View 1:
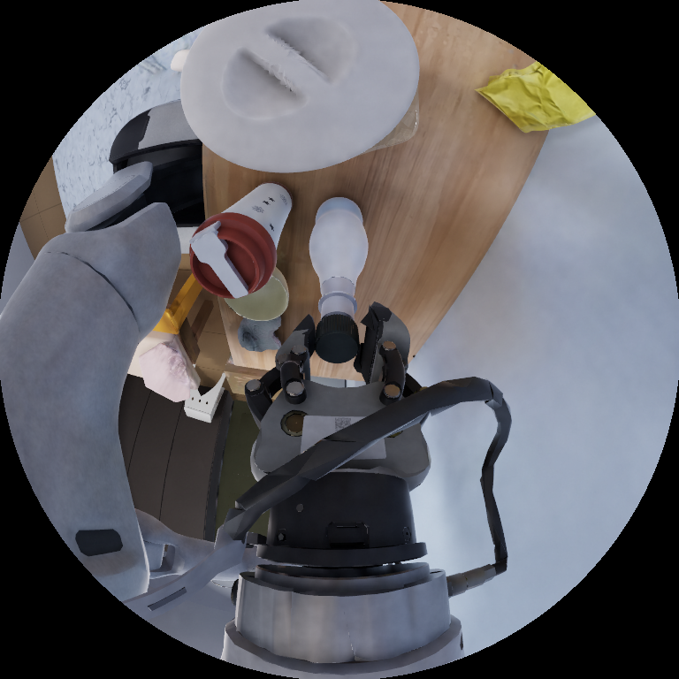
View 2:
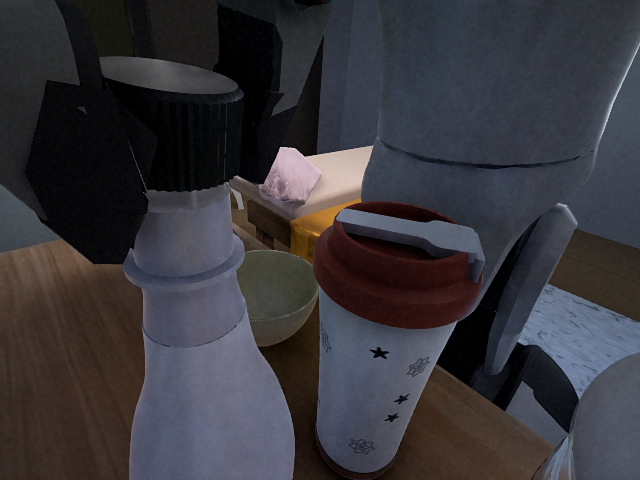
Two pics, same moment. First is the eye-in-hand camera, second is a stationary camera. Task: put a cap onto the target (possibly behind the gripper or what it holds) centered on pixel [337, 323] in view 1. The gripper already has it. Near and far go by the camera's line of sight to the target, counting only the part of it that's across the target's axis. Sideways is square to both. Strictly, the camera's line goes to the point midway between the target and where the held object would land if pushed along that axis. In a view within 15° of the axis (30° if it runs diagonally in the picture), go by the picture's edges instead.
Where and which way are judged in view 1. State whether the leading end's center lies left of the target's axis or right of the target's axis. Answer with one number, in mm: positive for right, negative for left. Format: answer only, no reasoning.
0

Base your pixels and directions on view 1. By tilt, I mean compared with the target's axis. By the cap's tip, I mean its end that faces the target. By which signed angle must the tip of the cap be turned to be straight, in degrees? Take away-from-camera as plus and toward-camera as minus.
-10°

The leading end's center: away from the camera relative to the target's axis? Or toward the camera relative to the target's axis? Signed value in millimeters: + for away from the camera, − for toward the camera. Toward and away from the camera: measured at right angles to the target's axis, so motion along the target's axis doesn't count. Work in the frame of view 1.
0

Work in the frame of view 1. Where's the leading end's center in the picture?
x=337, y=331

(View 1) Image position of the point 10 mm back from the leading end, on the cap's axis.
x=337, y=340

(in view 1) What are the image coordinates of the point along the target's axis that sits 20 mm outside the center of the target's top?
x=337, y=344

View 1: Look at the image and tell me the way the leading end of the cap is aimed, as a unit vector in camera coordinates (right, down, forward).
[0.00, -0.66, 0.75]

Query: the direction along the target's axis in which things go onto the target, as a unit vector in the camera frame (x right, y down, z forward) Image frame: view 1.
[0.01, -0.78, 0.63]

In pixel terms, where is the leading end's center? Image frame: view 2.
x=173, y=161

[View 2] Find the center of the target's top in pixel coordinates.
x=177, y=191

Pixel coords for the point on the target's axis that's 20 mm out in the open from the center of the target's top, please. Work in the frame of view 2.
x=163, y=108

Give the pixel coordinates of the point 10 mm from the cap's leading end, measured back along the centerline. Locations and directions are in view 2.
x=171, y=119

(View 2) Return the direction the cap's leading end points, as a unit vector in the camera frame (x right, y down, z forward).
[-0.21, 0.80, 0.56]

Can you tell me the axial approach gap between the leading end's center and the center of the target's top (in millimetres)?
8

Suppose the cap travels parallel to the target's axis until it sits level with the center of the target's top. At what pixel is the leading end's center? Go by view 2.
x=178, y=191

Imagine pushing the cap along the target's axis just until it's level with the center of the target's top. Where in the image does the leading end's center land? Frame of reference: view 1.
x=337, y=323

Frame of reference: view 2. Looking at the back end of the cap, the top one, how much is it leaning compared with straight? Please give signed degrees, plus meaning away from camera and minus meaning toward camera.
-9°

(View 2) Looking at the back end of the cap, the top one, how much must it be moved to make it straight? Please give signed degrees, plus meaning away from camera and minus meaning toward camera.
+9°
